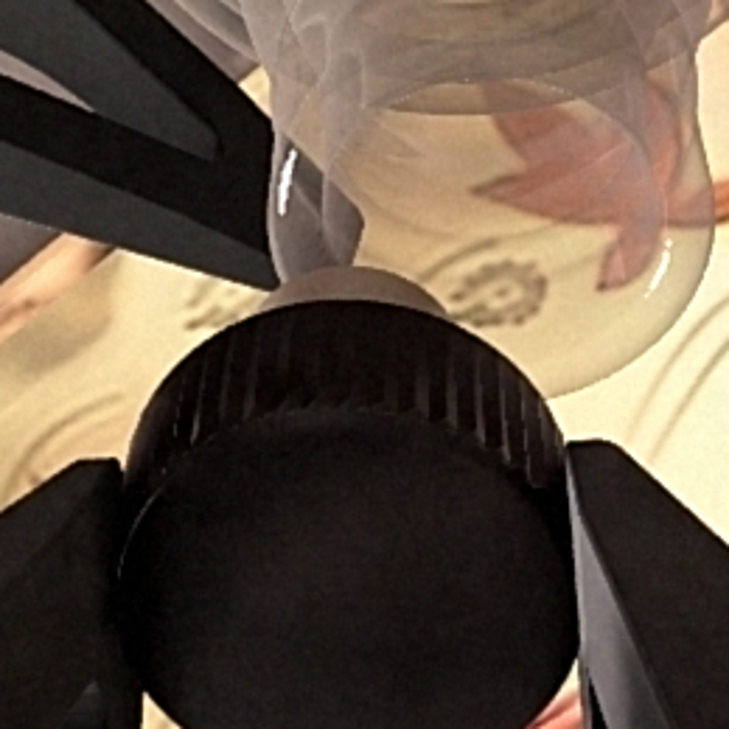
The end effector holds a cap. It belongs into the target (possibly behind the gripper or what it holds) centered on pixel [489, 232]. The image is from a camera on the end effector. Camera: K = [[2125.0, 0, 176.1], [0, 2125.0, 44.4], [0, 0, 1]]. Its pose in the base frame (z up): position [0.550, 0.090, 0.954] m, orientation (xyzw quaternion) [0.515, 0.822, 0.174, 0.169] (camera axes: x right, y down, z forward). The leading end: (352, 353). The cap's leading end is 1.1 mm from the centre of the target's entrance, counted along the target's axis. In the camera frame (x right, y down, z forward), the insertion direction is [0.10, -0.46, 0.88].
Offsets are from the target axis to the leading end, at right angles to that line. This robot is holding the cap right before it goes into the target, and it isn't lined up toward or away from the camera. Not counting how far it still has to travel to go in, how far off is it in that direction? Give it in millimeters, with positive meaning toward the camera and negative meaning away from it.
-9.3 mm
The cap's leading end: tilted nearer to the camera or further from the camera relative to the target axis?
further
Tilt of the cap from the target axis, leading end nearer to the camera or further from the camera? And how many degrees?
2 deg further
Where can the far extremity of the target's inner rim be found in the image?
(487, 371)
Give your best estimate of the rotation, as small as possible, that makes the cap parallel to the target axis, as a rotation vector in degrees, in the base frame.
[-1, 2, 0]
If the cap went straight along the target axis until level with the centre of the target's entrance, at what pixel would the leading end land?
(352, 344)
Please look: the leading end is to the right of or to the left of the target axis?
left
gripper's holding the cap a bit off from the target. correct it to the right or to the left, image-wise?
to the right
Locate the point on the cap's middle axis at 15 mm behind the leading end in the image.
(348, 484)
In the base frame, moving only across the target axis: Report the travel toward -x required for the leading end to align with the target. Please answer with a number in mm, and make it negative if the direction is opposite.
+12.6
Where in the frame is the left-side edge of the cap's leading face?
(241, 352)
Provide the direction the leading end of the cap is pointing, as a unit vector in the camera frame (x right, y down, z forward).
[0.09, -0.42, 0.90]
